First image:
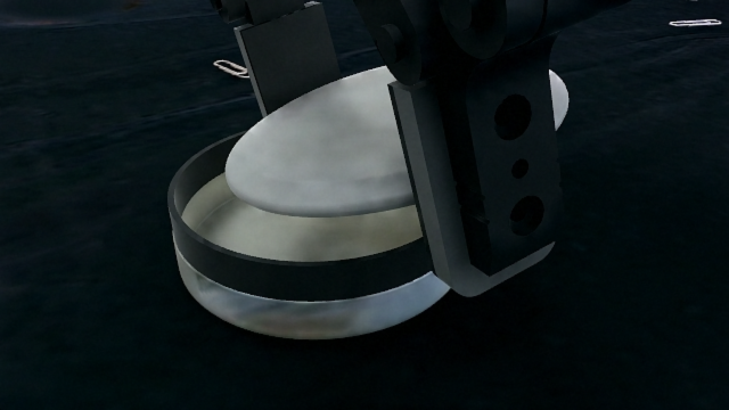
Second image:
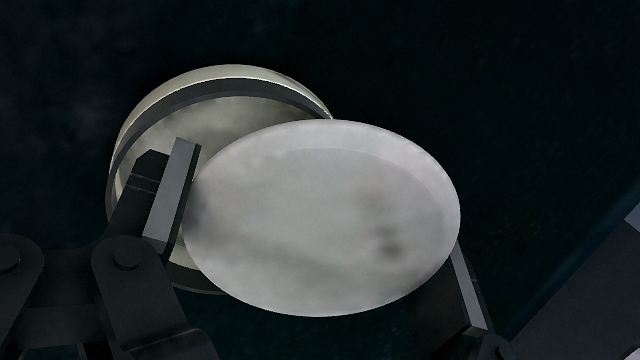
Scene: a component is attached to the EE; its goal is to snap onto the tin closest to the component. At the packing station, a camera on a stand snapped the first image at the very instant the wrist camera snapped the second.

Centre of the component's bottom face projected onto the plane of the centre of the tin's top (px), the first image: [390, 200]
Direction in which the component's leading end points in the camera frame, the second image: [-0.02, -0.65, 0.76]
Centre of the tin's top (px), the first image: [320, 177]
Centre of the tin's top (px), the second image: [240, 206]
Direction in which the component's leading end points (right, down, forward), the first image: [0.24, 0.85, 0.46]
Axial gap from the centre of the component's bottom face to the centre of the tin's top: 18.1 mm
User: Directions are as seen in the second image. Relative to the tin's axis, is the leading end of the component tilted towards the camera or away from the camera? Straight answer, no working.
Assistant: Towards
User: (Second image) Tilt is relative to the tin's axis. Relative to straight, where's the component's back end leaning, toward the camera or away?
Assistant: It's leaning away from the camera.
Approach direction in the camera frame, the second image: [-0.23, -0.55, 0.80]
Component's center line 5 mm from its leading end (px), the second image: [321, 245]
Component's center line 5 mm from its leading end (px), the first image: [386, 107]
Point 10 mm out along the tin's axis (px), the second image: [243, 228]
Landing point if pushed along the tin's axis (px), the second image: [307, 193]
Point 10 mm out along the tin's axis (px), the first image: [318, 140]
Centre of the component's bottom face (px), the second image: [321, 232]
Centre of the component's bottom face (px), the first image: [391, 128]
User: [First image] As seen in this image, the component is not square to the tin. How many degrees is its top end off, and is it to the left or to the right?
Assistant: 14 degrees, to the left
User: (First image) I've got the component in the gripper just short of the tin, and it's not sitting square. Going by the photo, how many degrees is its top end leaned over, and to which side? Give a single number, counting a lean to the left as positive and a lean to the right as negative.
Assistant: 14°
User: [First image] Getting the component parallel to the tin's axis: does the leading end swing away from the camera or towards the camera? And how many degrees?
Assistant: Away, 3°
